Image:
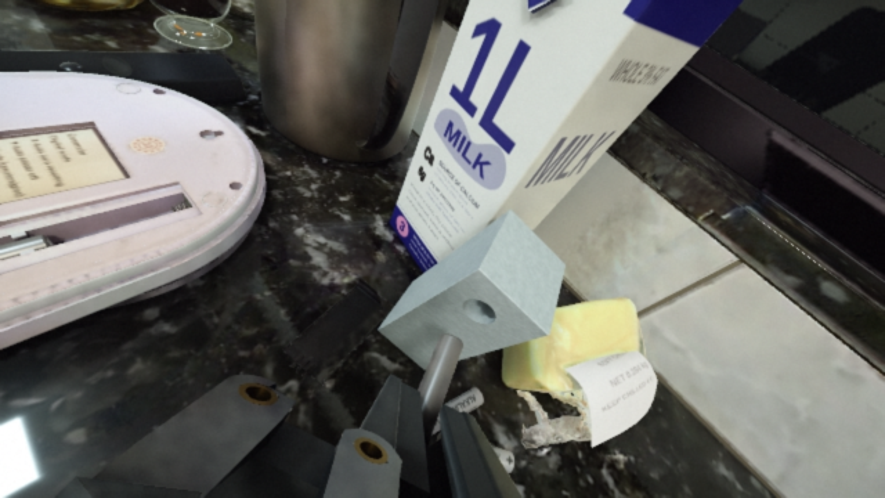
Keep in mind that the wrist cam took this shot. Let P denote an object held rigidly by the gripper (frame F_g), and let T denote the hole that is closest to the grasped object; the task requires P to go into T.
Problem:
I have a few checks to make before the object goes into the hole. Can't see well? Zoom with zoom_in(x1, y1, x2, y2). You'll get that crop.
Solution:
zoom_in(370, 260, 530, 420)
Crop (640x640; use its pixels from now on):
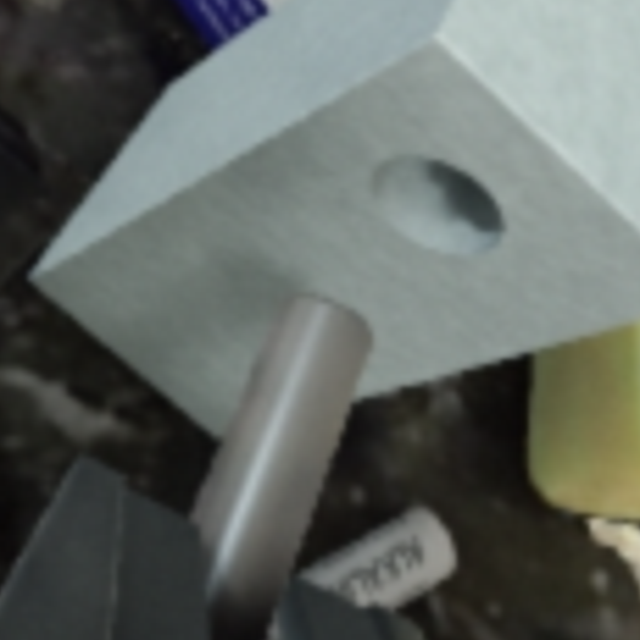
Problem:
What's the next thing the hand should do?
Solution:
Tilt the object's rear end 5° to the left and 9° toward the viewer, pivoting on its leading end. Shift the object 5.0 mm to the right and 7.0 mm toward the viewer. Then slide it straight in.
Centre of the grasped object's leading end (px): [329, 314]
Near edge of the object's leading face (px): [337, 297]
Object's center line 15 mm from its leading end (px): [274, 455]
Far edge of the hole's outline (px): [417, 242]
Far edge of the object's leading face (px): [321, 330]
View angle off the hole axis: 54°
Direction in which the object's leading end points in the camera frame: [0.37, -0.73, 0.58]
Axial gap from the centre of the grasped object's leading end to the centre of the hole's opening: 13.1 mm
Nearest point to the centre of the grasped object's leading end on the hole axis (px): [389, 305]
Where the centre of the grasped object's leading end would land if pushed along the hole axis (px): [377, 219]
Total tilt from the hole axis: 10°
